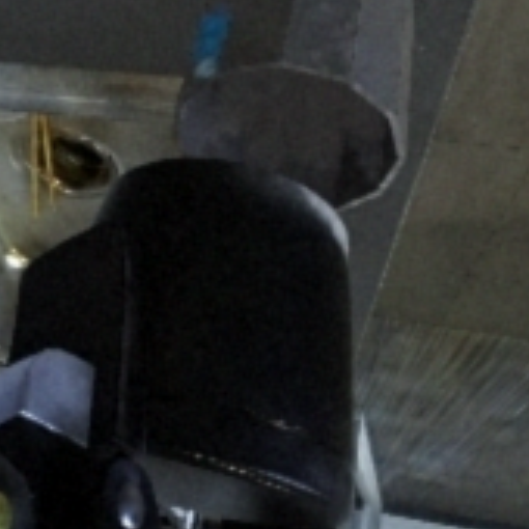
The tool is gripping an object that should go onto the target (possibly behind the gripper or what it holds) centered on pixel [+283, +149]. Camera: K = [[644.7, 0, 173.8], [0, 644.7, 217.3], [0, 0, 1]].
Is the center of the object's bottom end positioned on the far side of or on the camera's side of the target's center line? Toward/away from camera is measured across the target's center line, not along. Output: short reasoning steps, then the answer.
Leading end at [223, 227], target at [283, 149]
Gap along the axis ≈ 18.2 mm
Pushed straight on, it lands at [238, 159]
Its miss has a component of 18.1 px away from the camera
Scale that way ≈ 2.88 px/mm
Offset = 18.1 / 2.88 = 6.3 mm
Final answer: Far side

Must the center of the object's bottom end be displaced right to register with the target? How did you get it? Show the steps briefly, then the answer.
Leading end at [223, 227], target at [283, 149]
Gap along the axis ≈ 18.2 mm
Pushed straight on, it lands at [238, 159]
Its miss has a component of 41.6 px left
Scale that way ≈ 4.63 px/mm
Offset = 41.6 / 4.63 = 9.0 mm
Final answer: Yes

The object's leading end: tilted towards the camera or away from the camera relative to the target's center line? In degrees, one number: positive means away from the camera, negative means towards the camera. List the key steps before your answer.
If it were straight, the object would be seen about 59° from end-on
It's seen about 60° from end-on
Its tail end leans 60 - 59 = 1° away from the camera, so its leading end points towards the camera
Final answer: -1

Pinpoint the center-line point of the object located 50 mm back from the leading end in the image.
[168, 477]

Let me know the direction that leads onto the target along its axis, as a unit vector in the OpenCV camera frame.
[0.23, -0.82, 0.52]

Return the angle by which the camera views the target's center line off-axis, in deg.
51°

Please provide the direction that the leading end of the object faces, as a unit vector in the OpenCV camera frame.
[0.22, -0.84, 0.50]

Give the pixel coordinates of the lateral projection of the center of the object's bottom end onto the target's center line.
[270, 220]

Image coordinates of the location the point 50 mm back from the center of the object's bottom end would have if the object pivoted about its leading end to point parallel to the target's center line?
[167, 476]
